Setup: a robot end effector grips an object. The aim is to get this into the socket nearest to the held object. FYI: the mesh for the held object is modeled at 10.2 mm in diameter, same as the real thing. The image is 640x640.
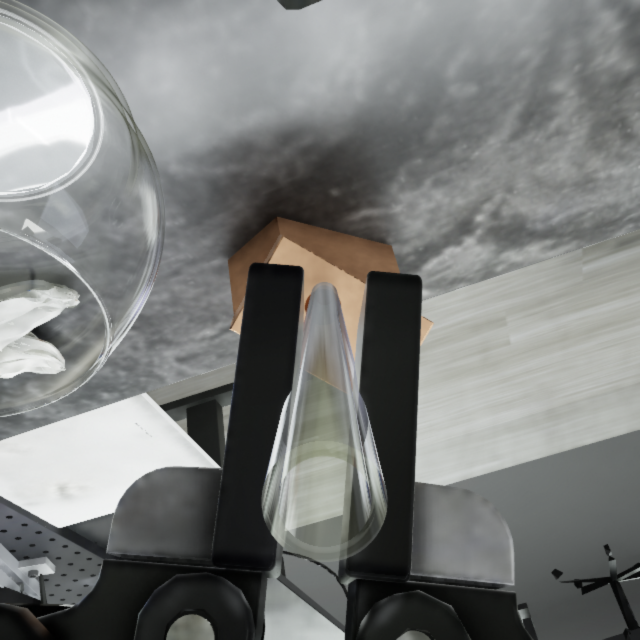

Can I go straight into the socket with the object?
Not yet. Tilt the object's tail end 5° right, pivoting on its leading end. Move the object 5 mm toward the bottom of the picture. Then push it straight in.
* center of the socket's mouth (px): (323, 307)
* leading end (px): (324, 295)
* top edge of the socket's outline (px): (323, 288)
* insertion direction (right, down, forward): [-0.08, -0.14, 0.99]
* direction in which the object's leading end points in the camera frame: [0.01, -0.12, 0.99]

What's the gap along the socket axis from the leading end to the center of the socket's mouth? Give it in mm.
Hard to tell from nearly end-on: roughly 0 to 12 mm. A look from the side would help.
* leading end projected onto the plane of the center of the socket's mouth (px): (324, 295)
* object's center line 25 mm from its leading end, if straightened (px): (330, 302)
